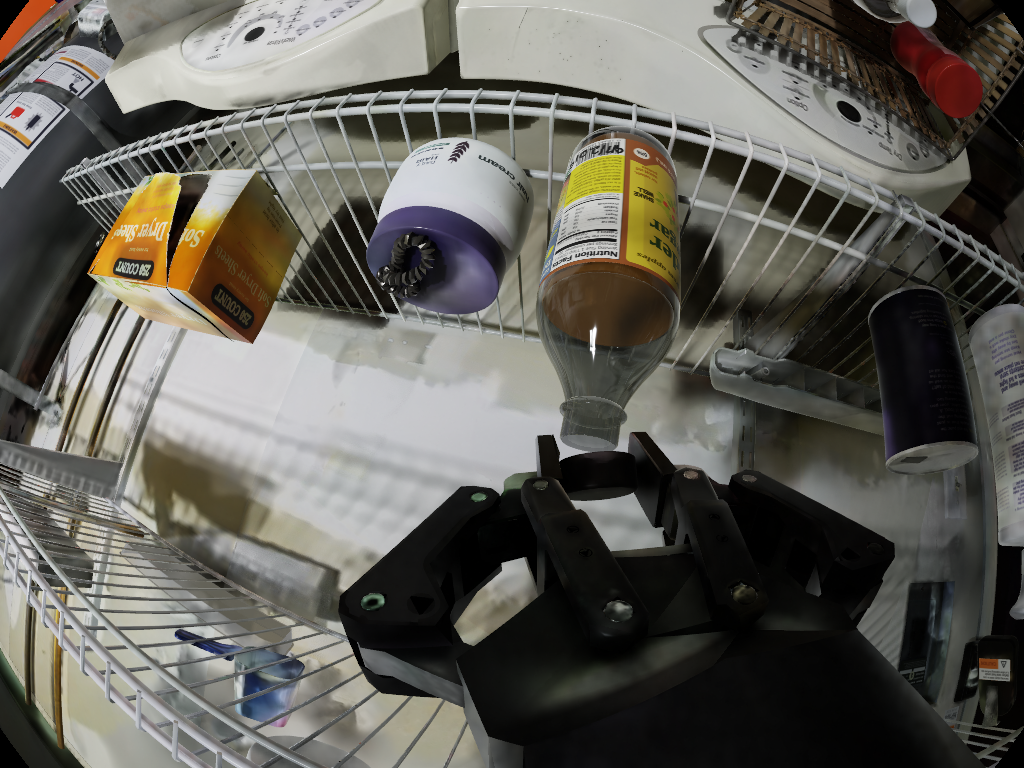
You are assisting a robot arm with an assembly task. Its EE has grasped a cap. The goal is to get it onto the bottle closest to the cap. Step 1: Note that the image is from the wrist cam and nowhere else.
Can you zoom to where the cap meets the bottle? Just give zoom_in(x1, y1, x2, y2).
zoom_in(520, 350, 690, 520)
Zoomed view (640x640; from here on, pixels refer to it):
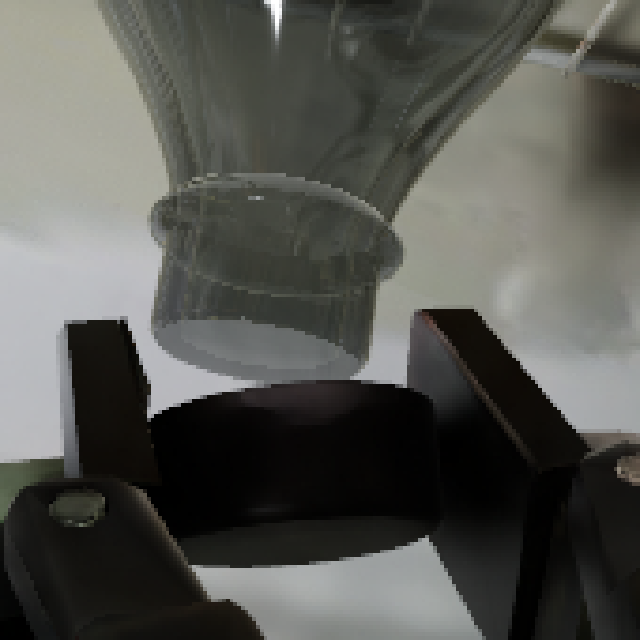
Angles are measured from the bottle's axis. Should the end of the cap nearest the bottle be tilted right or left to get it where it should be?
right
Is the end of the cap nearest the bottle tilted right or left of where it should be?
left
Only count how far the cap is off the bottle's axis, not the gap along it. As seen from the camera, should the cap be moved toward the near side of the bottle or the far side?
far
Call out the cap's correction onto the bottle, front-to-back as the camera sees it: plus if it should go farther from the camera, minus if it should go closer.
+11.7 mm
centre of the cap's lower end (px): (286, 421)
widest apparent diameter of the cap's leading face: 296 px
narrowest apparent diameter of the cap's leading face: 72 px
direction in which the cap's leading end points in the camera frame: [-0.02, -0.91, 0.42]
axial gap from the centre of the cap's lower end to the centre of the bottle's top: 9.8 mm
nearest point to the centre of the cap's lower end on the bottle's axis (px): (239, 440)
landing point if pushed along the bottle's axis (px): (302, 330)
